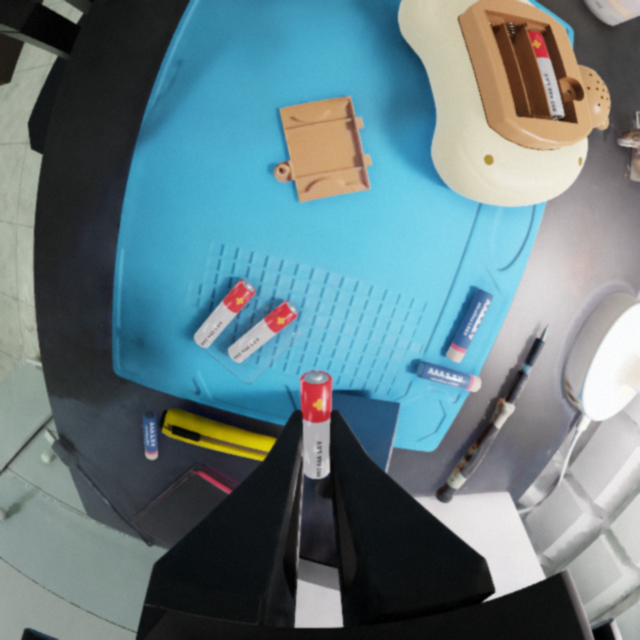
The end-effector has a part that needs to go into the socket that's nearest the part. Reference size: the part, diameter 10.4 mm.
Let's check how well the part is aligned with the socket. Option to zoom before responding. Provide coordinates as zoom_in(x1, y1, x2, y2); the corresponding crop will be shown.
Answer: zoom_in(230, 400, 360, 530)
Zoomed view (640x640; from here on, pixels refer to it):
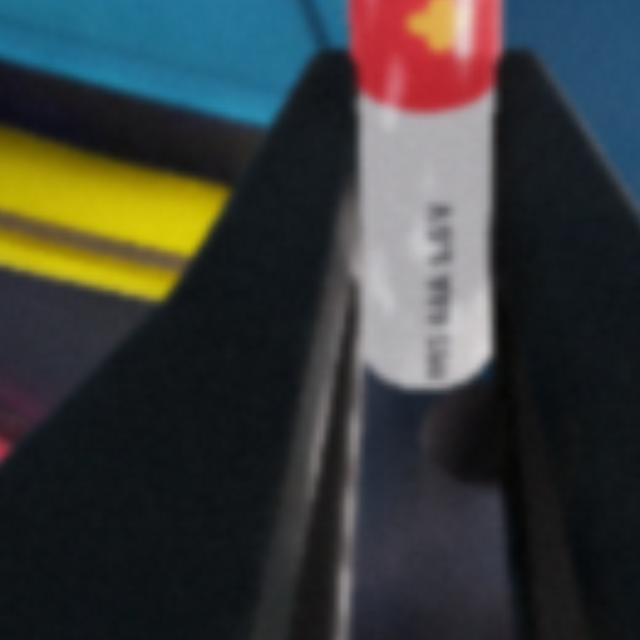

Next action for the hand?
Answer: Shift the part 0.005 m right and 0.004 m to the near side. Then slide it straight in.
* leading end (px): (426, 347)
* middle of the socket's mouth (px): (493, 432)
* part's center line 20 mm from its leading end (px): (425, 160)
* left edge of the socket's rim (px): (421, 433)
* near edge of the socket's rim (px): (495, 488)
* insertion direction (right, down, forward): [0.01, 0.94, 0.35]
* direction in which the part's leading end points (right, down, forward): [0.00, 0.95, 0.33]
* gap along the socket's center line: 0.007 m
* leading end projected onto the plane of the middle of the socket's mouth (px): (427, 400)
